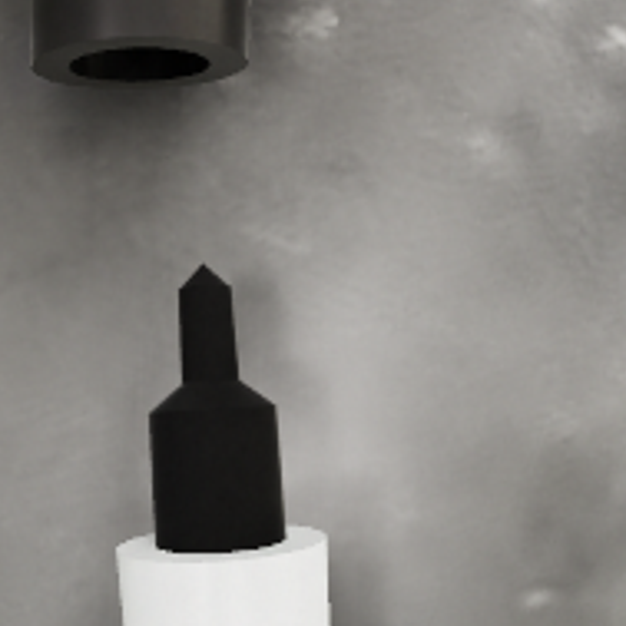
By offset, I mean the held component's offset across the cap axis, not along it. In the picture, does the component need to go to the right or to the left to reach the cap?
It needs to go to the left.
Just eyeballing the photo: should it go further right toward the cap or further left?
It should go further left.
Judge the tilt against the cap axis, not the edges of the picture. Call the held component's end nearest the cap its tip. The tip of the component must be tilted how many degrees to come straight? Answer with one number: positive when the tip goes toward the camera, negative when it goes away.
+11°
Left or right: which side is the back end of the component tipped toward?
Right
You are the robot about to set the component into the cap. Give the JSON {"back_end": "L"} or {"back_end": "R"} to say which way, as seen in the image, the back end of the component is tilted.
{"back_end": "R"}
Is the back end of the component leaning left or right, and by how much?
Right, 2°
